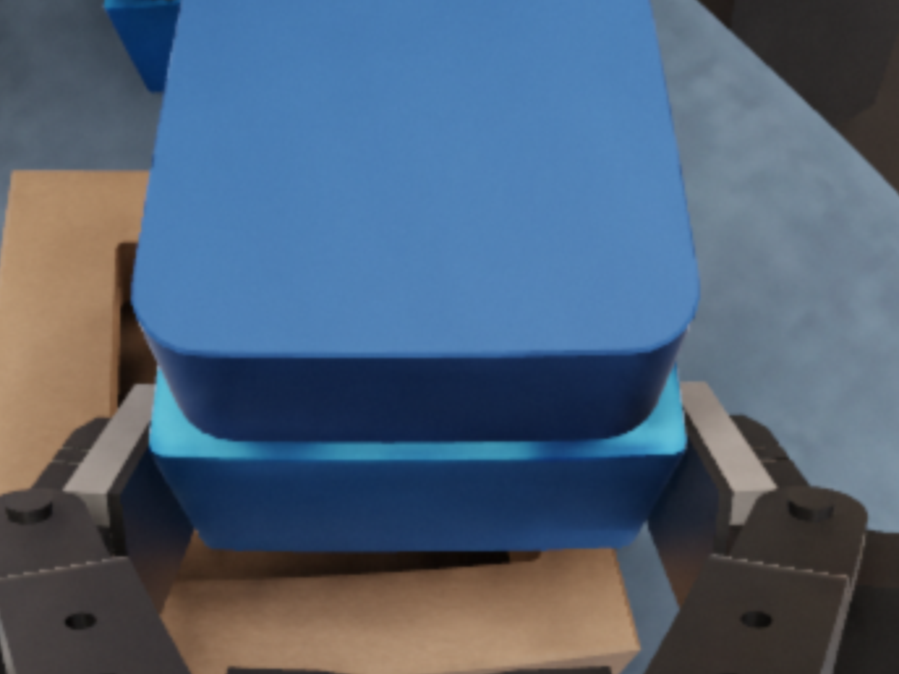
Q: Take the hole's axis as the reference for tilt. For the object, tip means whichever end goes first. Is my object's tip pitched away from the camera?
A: Yes.

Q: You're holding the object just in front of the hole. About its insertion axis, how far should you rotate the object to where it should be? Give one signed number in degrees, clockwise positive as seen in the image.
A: -8°

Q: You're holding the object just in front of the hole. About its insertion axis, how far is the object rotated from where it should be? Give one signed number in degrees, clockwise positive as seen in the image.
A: +8°

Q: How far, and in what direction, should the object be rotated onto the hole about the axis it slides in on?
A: 8 degrees counterclockwise

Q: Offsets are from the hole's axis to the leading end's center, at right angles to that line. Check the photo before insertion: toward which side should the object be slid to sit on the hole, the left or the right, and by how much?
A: The left, 16 mm

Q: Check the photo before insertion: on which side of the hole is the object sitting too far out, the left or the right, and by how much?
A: The right, 16 mm

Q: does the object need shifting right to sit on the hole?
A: no

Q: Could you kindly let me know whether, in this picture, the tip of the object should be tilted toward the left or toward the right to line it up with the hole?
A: The tip should be tilted toward the left.

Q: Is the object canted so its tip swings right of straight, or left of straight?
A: Right

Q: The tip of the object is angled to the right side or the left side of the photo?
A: It is angled to the right side.

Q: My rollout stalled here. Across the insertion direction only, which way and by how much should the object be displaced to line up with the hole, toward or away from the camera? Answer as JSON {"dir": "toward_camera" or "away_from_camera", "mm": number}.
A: {"dir": "toward_camera", "mm": 2}
